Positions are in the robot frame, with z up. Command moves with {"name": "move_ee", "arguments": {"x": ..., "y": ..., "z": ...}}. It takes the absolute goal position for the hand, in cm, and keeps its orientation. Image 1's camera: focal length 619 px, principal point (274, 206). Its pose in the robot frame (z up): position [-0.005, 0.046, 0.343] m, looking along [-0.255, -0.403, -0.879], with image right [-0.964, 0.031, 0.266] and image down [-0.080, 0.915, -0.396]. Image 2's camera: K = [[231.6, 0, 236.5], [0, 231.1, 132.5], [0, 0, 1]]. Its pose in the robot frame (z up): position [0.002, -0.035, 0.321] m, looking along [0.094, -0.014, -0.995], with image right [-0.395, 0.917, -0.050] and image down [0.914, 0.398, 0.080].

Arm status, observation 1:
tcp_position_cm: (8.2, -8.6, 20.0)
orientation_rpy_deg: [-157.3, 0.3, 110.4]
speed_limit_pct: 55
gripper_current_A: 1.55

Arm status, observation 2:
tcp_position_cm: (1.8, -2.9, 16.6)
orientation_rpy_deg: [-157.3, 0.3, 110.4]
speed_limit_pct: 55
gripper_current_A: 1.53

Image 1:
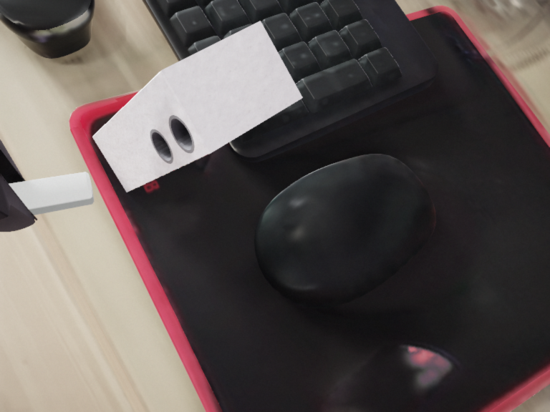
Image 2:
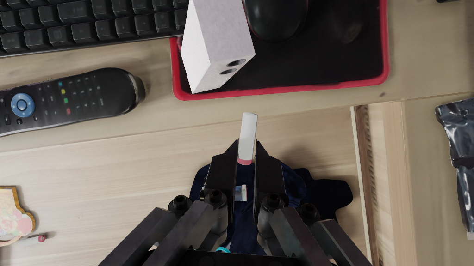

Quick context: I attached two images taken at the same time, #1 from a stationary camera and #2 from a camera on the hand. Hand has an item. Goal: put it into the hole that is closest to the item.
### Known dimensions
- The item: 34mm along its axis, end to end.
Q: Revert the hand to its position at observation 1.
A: {"name": "move_ee", "arguments": {"x": 8.2, "y": -8.6, "z": 20.0}}
